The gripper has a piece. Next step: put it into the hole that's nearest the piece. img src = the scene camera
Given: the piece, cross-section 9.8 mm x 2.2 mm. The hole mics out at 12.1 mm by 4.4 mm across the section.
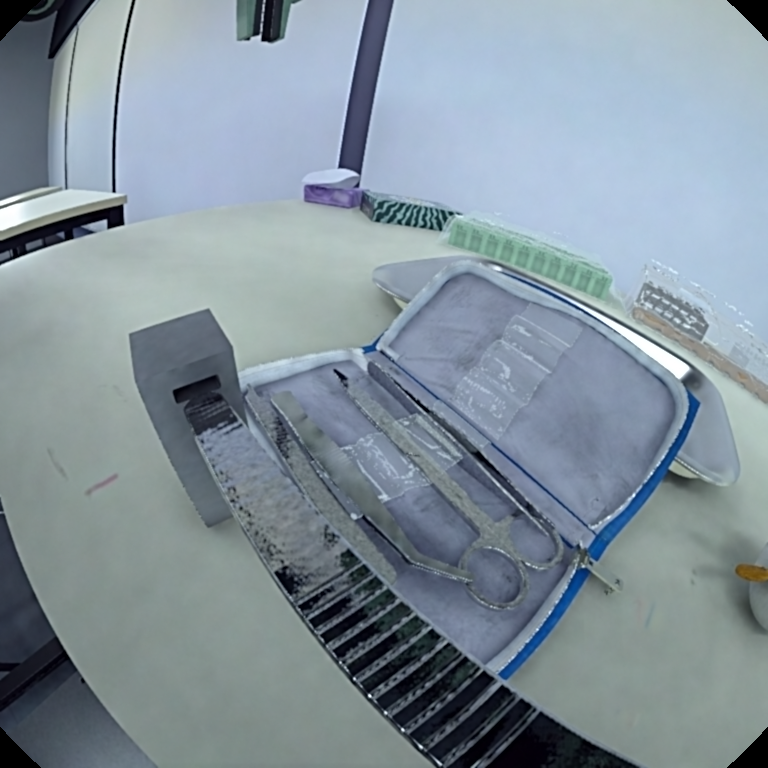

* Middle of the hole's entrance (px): (197, 389)
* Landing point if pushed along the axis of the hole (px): (199, 397)
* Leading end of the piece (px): (199, 398)
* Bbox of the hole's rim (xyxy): [171, 373, 221, 404]
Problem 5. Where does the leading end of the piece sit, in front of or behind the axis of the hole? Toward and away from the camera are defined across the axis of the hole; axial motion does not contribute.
Behind
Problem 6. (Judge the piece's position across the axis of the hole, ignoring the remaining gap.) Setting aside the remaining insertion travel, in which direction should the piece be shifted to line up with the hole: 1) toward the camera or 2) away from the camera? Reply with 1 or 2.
1
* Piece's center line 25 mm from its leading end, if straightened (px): (234, 473)
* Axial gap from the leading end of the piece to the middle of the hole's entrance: 0.7 mm
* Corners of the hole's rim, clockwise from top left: (171, 390), (218, 373), (221, 387), (176, 404)
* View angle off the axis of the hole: 37°
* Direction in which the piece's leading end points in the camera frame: [-0.62, -0.27, 0.73]
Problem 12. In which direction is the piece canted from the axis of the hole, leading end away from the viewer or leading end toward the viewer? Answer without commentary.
Away
